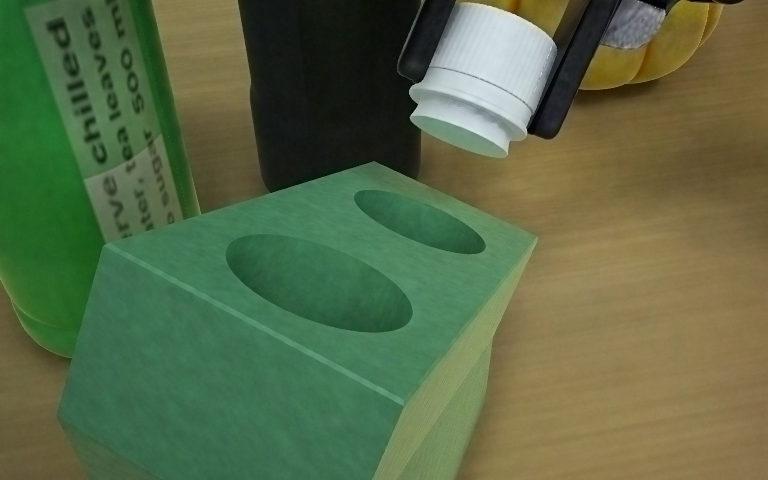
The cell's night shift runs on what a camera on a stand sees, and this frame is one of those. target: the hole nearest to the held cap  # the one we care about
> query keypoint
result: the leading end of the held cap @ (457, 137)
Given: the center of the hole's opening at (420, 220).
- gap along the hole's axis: 19.9 mm
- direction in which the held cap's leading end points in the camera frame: [-0.38, 0.93, -0.03]
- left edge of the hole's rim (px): (354, 193)
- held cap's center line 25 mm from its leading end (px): (495, 43)
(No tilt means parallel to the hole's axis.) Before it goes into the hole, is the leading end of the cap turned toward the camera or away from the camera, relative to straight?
toward
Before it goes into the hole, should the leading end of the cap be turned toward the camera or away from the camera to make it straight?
away
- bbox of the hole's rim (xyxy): [354, 189, 485, 254]
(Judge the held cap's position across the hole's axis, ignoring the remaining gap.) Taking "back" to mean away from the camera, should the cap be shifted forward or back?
forward
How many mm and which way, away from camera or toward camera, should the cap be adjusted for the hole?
11.7 mm toward the camera.
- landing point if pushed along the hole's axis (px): (428, 210)
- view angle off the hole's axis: 74 deg
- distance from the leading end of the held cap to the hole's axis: 11.7 mm
